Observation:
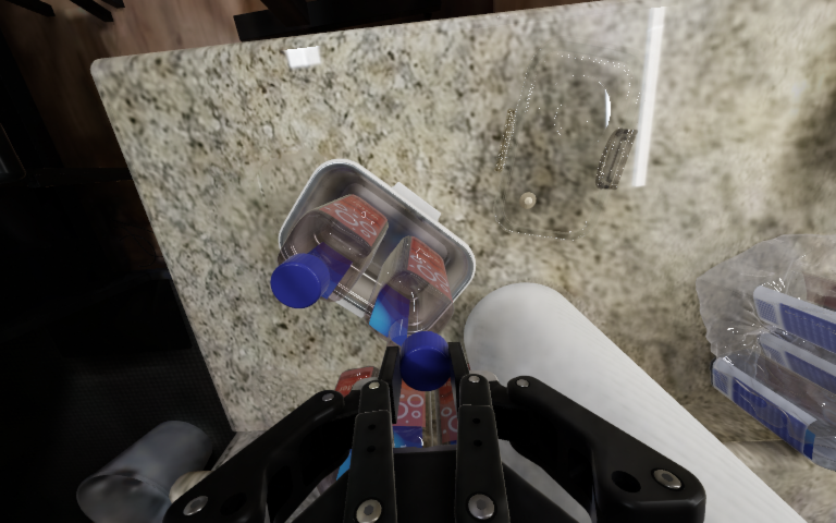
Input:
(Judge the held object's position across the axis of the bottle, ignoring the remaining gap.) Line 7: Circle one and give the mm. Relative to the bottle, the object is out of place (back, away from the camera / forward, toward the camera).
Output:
Forward, toward the camera, 3.9 mm
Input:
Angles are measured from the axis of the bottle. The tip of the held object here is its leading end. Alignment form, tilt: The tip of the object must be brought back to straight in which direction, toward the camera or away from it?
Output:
The tip must be brought back 3.2° toward the camera.
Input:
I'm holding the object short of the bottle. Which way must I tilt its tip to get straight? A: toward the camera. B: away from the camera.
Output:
A
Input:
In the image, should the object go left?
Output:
Yes
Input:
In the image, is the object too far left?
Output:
No
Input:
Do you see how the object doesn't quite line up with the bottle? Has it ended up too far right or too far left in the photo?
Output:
It's ended up too far right.
